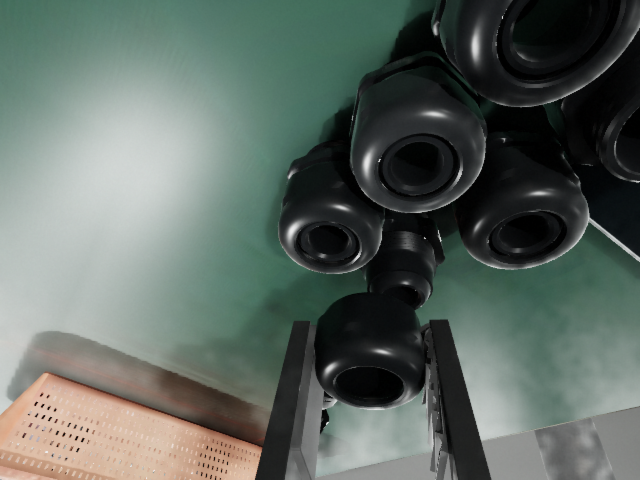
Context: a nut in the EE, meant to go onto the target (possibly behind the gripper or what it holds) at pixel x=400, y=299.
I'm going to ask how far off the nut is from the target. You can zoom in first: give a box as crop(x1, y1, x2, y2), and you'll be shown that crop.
crop(250, 220, 460, 430)
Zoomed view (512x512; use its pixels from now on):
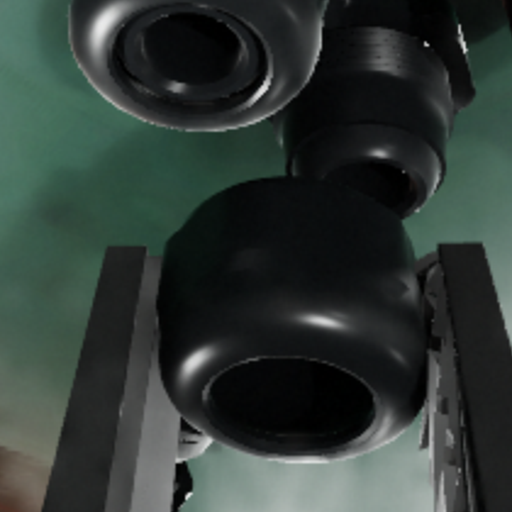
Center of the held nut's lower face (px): [292, 257]
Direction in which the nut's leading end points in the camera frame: [0.12, -0.60, 0.79]
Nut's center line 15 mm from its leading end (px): [291, 337]
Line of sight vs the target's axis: 54°
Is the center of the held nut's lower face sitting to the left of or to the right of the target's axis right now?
Left
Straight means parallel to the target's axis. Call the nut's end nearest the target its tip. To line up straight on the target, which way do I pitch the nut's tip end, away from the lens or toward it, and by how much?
Toward the lens, 7°
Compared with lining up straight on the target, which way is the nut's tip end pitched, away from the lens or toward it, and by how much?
Away from the lens, 7°
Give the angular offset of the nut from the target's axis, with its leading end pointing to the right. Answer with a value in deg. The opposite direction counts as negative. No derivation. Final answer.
0
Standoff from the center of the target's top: 13 mm
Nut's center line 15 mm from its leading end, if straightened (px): [291, 344]
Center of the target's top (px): [365, 193]
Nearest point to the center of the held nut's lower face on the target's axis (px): [370, 259]
